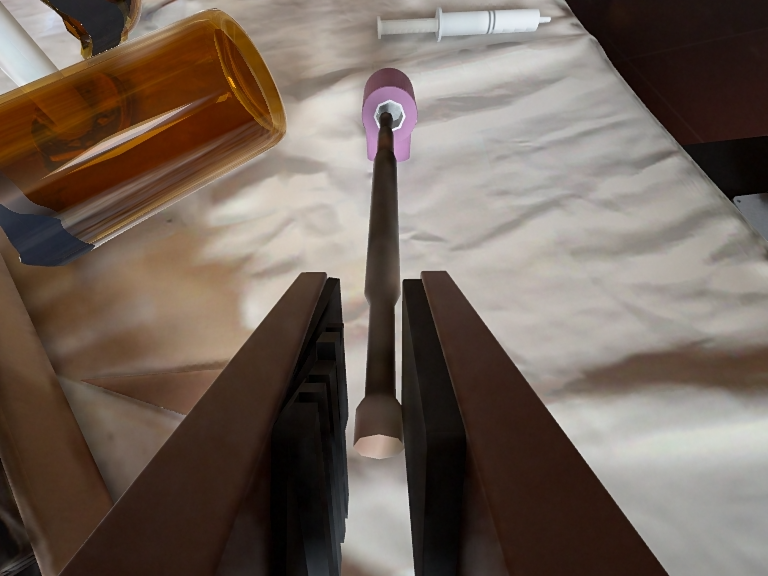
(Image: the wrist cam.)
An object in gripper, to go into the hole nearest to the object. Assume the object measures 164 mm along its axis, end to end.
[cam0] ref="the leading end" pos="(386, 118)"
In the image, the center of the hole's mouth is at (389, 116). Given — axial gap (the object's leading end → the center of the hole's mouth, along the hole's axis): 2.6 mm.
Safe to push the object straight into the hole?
Yes. It's lined up and straight, so push it straight in.

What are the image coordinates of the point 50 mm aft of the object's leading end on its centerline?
(385, 163)

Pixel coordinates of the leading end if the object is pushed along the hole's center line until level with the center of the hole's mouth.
(386, 116)

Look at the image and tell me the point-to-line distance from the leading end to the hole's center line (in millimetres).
1.8 mm
